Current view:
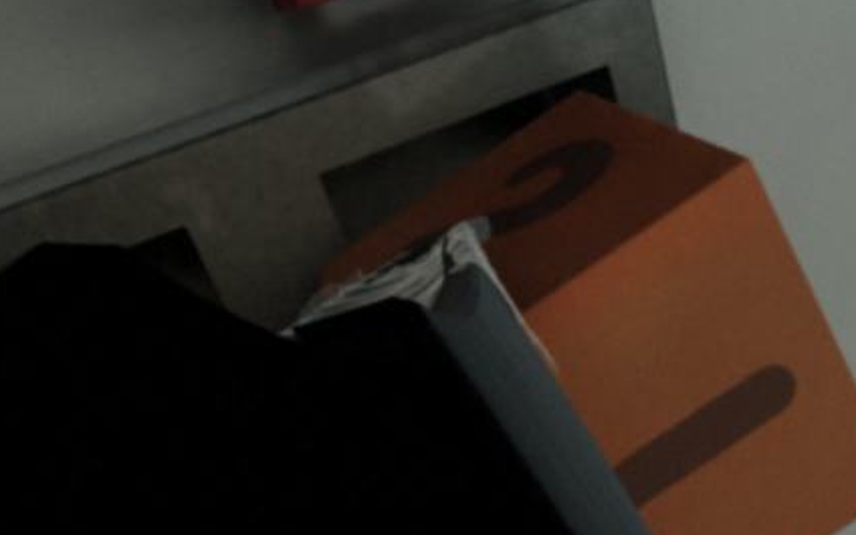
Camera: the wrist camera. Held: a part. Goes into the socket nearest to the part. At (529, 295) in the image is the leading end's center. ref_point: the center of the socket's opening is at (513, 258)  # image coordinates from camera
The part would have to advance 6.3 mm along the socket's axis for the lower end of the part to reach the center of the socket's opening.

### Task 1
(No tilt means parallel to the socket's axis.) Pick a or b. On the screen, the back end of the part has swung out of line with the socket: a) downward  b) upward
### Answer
a
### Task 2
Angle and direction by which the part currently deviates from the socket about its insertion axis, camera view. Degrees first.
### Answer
15° counterclockwise
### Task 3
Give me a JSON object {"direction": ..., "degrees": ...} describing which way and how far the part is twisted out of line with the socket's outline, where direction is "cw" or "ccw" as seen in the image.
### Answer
{"direction": "ccw", "degrees": 15}
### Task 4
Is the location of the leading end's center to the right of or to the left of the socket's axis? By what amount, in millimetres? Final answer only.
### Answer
1 mm right
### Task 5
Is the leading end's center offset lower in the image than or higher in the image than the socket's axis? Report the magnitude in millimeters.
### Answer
5 mm lower
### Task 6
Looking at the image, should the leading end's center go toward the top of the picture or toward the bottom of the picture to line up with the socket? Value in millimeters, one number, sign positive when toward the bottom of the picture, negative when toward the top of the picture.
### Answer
-5
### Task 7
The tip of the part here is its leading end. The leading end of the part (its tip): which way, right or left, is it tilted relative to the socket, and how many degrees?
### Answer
Right, 5°
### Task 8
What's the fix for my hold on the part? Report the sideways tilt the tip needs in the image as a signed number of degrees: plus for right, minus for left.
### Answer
-5°
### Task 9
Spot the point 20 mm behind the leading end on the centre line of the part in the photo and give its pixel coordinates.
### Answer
(565, 349)
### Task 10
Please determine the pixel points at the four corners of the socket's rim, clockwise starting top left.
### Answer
(318, 174), (608, 63), (671, 326), (427, 438)
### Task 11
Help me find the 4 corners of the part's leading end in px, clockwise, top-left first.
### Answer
(317, 266), (579, 86), (710, 320), (487, 472)
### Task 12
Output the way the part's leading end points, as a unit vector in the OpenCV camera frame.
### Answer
[-0.22, -0.35, 0.91]
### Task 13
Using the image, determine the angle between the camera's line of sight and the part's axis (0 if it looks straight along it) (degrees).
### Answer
28
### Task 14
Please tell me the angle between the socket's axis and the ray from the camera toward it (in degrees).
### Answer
26
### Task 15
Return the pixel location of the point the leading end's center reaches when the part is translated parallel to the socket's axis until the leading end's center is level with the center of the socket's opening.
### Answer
(516, 283)
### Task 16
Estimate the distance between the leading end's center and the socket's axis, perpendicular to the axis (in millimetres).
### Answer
5
